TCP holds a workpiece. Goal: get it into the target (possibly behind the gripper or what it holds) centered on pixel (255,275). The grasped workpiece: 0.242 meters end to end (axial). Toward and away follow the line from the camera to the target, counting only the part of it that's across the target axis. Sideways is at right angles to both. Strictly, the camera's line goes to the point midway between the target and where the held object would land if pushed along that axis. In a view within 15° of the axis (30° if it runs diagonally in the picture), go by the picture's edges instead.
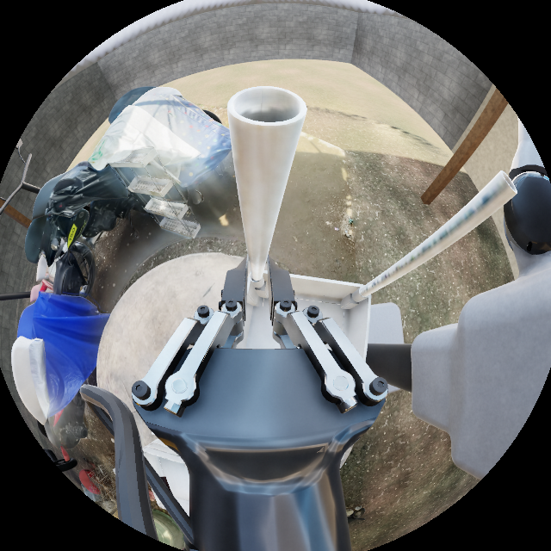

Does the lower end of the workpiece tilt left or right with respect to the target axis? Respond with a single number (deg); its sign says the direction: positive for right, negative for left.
-3
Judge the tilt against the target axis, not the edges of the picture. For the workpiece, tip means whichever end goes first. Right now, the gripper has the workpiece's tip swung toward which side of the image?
Left
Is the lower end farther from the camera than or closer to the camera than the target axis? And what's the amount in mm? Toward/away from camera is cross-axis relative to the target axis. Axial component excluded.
closer, 1.5 mm
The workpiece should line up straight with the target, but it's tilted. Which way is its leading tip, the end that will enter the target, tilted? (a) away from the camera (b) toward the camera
a
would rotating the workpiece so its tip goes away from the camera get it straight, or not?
no
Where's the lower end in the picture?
[257, 275]
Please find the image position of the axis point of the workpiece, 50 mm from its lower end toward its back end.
[257, 269]
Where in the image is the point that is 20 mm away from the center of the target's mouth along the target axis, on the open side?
[253, 271]
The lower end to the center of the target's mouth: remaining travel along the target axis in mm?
Unclear from this far: about 0 to 12 mm. A closer look would settle it.
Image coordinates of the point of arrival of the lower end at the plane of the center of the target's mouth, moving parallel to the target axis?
[257, 276]
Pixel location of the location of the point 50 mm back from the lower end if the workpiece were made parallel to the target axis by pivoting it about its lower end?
[251, 261]
